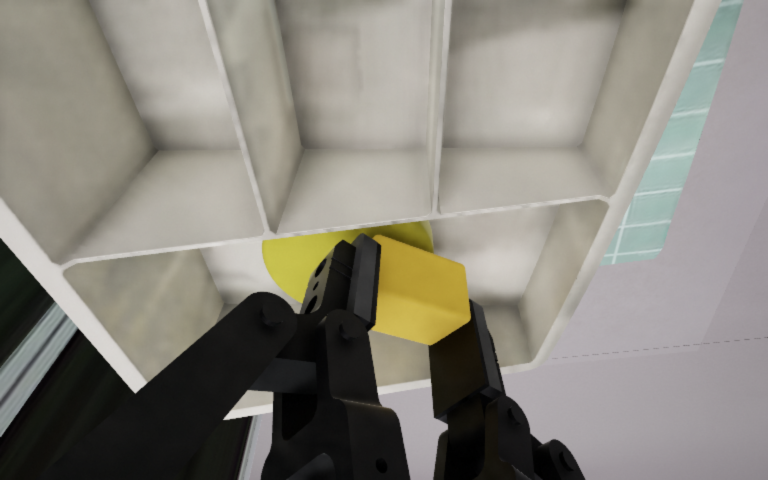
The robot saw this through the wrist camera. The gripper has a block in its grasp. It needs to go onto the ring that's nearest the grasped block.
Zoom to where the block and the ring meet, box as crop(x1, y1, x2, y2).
crop(150, 10, 620, 480)
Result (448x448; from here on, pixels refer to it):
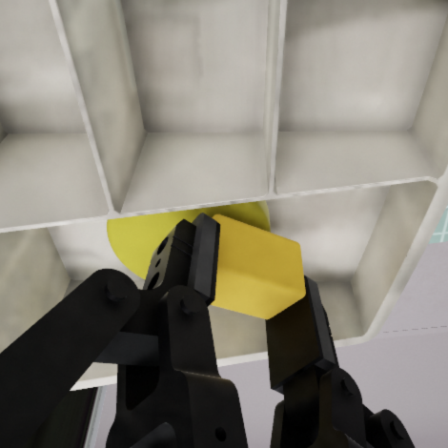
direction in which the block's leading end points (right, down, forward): [0.03, -0.79, 0.62]
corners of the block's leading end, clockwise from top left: (215, 210), (301, 241), (266, 270), (186, 244)
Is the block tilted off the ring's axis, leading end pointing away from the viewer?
no
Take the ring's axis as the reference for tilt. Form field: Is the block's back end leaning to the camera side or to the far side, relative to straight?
The back end leans 10° to the far side.
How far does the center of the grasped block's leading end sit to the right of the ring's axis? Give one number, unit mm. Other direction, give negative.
21.1
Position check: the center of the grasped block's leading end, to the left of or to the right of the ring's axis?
right
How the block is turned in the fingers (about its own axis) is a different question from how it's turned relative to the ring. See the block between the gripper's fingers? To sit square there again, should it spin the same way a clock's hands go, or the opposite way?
It should spin the same way as a clock's hands, by 7°.
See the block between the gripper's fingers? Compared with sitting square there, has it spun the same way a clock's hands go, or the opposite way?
It has spun the opposite way to a clock's hands, by 7°.
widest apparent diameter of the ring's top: 163 px
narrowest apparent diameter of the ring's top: 114 px
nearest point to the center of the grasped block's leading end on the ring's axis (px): (186, 255)
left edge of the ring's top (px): (107, 238)
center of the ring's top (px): (188, 243)
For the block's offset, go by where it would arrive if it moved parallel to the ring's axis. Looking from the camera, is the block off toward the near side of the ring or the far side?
Near side
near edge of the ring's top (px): (188, 178)
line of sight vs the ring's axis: 46°
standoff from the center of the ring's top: 6.0 mm
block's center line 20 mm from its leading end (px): (243, 291)
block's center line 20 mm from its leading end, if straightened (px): (243, 285)
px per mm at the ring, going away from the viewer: 1.8
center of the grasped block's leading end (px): (243, 243)
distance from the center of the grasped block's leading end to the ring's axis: 22.7 mm
